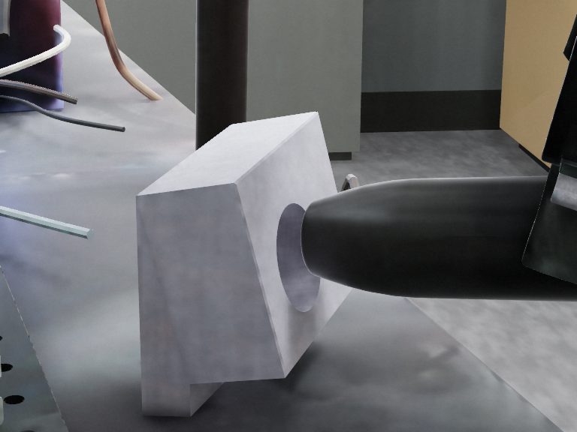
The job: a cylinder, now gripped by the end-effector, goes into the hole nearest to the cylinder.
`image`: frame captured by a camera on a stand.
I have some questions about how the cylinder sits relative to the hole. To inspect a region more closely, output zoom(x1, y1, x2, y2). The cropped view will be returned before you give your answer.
zoom(247, 60, 577, 390)
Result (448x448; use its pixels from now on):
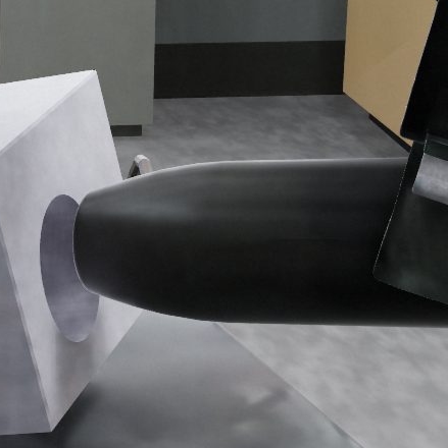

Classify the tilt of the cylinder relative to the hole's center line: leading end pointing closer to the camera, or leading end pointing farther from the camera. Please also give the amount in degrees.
1° closer

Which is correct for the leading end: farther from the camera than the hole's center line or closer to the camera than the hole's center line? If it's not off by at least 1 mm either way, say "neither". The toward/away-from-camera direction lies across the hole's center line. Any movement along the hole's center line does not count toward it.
farther

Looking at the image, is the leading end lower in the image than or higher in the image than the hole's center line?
higher

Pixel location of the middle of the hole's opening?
[70, 268]

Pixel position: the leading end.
[88, 241]

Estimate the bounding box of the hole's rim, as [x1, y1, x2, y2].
[39, 194, 99, 341]

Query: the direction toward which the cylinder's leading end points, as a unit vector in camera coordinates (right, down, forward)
[-0.92, 0.00, 0.38]

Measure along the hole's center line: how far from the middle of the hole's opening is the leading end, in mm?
4.1 mm

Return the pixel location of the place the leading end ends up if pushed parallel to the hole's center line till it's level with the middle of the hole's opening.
[73, 243]
